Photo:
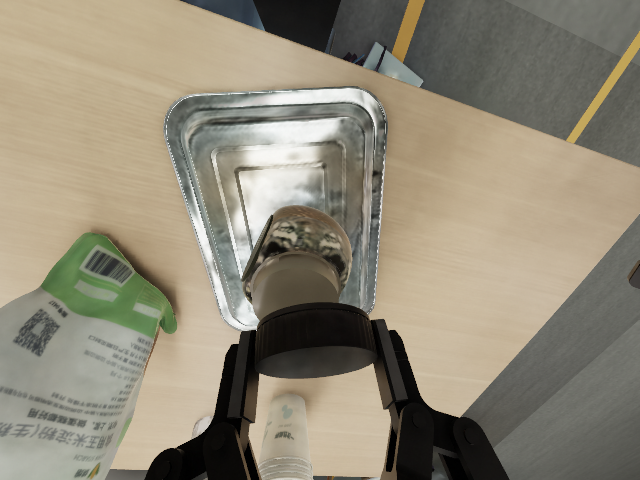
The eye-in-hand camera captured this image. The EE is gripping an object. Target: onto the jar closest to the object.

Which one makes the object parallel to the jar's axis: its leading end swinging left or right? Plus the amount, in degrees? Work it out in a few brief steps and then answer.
Leading end at x=314, y=327
10 mm back along its center line: x=315, y=345
If it were straight, that would be at x=315, y=342
The difference has a component of 0.5 px right
At about 1.87 px/mm, that's 0.5 / 1.87 = 0.3 mm
Its rear end leans asin(0.3 / 10) = 2° that way, so its leading end points left
So: 2° right
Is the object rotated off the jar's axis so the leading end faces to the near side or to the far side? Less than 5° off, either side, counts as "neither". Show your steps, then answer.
Leading end at x=314, y=327
10 mm back along its center line: x=315, y=345
If it were straight, that would be at x=315, y=342
The difference has a component of 5.1 px to the far side
At about 1.31 px/mm, that's 5.1 / 1.31 = 3.9 mm
Its rear end leans asin(3.9 / 10) = 23° that way, so its leading end points to the near side
So: near side
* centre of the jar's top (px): x=296, y=304
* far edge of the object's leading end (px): x=312, y=345
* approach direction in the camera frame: [-0.07, -0.44, 0.89]
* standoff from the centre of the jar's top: 19.3 mm
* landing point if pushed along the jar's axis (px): x=312, y=304
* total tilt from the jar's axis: 23°
